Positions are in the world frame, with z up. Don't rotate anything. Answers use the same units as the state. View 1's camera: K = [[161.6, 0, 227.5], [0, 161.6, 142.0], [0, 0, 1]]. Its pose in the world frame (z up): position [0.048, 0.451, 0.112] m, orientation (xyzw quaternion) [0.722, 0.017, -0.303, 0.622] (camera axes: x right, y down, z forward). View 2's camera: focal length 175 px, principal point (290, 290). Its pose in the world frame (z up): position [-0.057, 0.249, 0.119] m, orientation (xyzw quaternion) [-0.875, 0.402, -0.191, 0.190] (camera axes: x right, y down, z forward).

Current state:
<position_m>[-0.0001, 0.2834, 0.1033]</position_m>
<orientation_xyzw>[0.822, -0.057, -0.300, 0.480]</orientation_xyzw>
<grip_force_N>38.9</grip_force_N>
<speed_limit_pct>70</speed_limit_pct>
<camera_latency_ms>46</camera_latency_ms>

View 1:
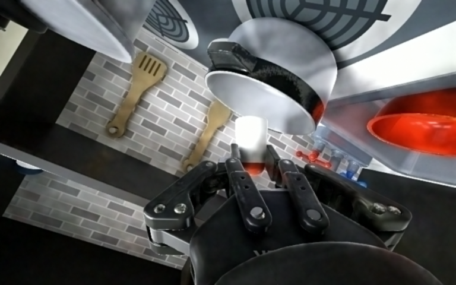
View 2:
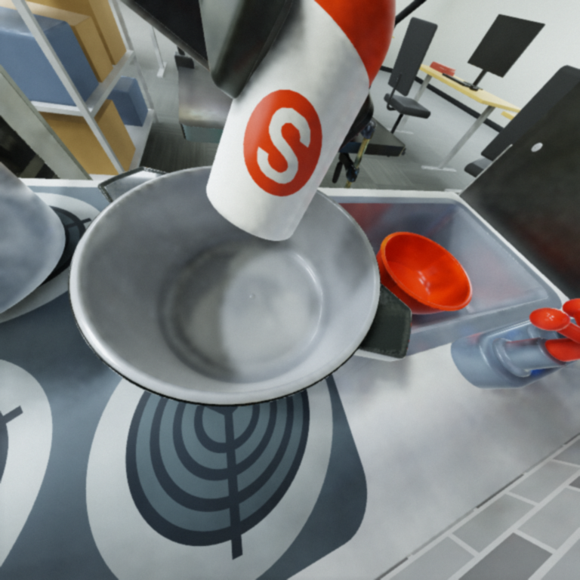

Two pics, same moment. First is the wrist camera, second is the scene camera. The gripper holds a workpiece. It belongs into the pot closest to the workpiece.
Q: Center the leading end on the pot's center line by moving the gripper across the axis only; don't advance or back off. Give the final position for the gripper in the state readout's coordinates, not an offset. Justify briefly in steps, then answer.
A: Now at [-0.0001, 0.2834, 0.1033]
Move by [-0.0014, -0.0009, 0.0000]
x: -0.0001 - 0.0014 = -0.0015
y: 0.2834 - 0.0009 = 0.2825
z: 0.1033 + 0.0000 = 0.1033
So: [-0.0015, 0.2825, 0.1033]
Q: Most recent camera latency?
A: 46 ms
